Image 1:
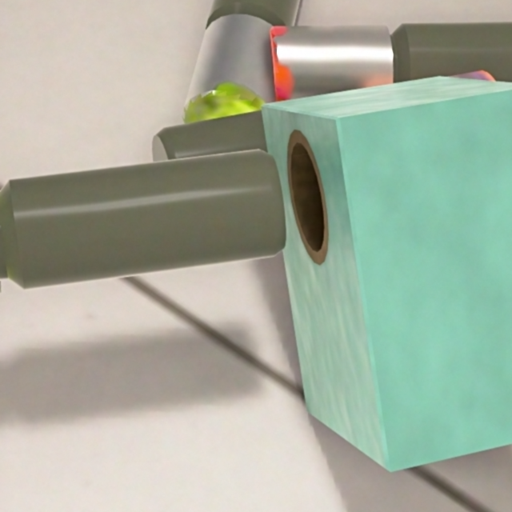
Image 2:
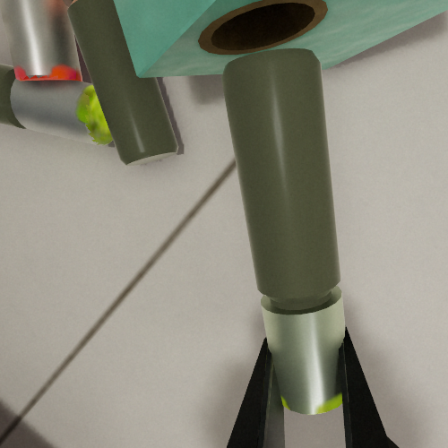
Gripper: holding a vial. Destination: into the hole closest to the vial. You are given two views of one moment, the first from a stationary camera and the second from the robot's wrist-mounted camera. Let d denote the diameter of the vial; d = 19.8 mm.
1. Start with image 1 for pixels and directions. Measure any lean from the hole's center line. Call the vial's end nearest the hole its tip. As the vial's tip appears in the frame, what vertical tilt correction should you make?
Tip tilted up

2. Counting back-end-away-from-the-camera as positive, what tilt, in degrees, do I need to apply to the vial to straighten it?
-6 degrees
